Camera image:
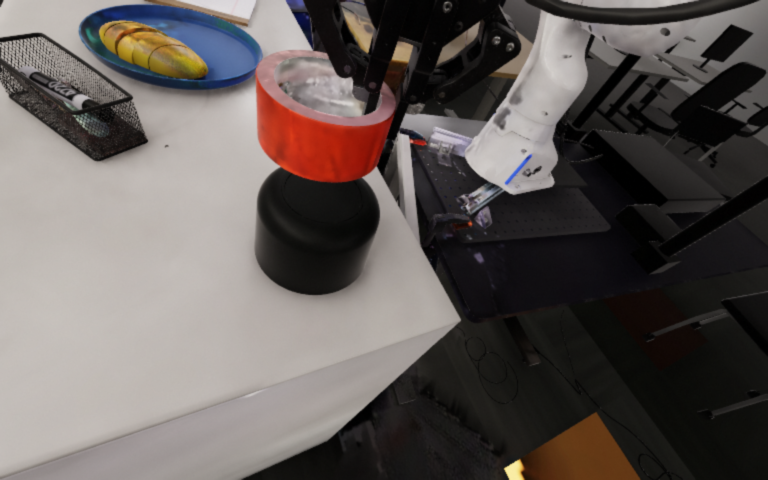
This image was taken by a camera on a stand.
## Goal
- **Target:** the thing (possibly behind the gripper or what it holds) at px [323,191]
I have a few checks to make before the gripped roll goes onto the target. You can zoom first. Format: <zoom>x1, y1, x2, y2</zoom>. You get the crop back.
<zoom>210, 50, 410, 250</zoom>
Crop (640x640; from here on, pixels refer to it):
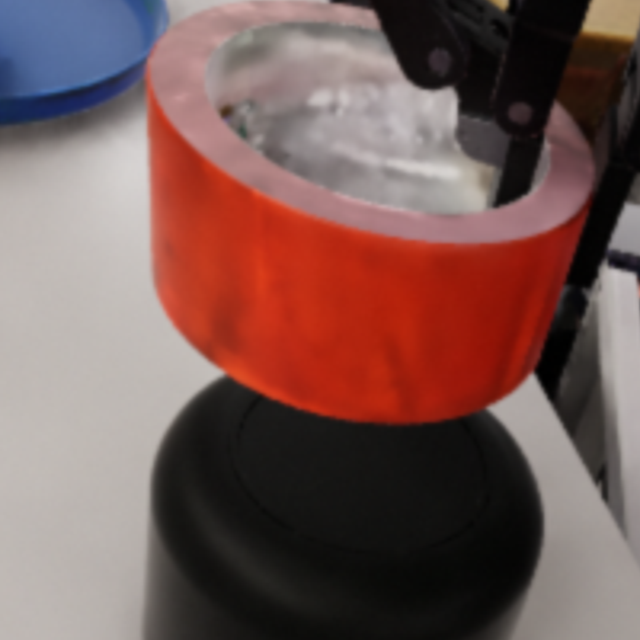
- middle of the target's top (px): (363, 452)
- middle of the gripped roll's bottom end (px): (357, 293)
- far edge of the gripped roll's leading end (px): (376, 194)
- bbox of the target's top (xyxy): [217, 361, 496, 559]
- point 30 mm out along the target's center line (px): (377, 374)
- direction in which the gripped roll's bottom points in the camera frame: [-0.27, 0.61, 0.74]
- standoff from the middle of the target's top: 50.0 mm
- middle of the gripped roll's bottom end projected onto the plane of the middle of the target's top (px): (334, 434)
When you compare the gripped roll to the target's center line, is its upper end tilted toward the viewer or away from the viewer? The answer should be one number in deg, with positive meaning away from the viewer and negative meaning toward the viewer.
1
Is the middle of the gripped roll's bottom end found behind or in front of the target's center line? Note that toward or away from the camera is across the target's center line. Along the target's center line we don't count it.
behind
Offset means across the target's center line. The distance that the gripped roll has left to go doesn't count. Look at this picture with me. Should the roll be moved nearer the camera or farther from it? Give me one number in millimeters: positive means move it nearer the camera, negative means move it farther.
+5.3 mm
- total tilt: 1°
